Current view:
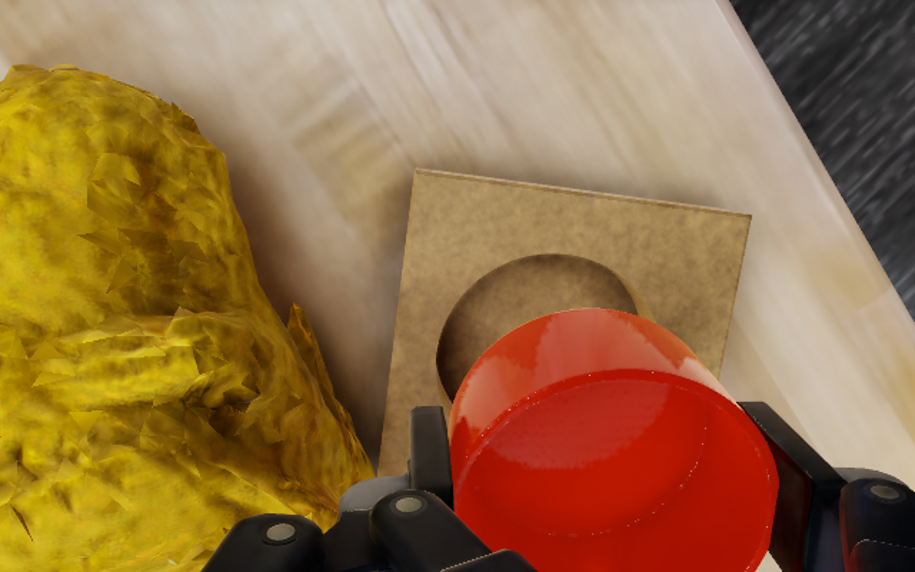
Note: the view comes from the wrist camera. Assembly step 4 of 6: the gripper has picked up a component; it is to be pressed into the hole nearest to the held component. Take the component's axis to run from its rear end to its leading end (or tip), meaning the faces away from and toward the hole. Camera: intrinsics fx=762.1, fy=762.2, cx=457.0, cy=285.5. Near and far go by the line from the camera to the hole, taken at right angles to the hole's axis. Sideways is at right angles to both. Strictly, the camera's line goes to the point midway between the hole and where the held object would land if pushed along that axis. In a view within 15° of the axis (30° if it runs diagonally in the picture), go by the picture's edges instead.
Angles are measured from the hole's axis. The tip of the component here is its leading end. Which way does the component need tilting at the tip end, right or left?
Left
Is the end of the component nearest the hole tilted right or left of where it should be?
right
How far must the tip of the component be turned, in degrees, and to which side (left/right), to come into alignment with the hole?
5 degrees, left
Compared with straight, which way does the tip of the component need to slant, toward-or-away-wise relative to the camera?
Away from the camera
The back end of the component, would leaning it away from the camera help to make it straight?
No
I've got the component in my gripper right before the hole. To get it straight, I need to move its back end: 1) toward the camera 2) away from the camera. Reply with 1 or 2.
1
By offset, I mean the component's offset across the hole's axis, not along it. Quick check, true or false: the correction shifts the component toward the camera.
True
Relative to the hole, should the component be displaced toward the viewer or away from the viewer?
Toward the viewer
